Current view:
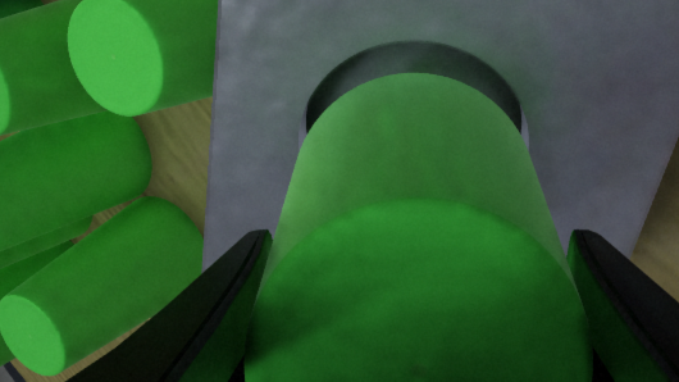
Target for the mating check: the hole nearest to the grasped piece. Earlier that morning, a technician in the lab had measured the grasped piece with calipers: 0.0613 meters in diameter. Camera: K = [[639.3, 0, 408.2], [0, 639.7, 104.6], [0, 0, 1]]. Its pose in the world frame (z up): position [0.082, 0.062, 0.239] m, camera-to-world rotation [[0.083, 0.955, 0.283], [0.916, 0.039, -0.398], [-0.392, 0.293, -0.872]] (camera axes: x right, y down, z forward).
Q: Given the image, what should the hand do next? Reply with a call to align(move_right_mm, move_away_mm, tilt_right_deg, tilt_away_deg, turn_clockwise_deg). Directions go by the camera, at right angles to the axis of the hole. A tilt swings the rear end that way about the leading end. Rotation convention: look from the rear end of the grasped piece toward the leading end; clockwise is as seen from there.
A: align(-0.2, -0.9, 0, 17, 0)
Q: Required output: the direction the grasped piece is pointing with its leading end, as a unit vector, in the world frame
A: [0.17, -0.40, -0.90]
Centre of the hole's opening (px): (413, 149)
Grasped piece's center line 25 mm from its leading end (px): (414, 223)
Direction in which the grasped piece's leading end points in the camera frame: [0.00, -0.12, 0.99]
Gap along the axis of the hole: 21.8 mm
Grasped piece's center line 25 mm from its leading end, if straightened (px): (413, 255)
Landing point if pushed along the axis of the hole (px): (414, 152)
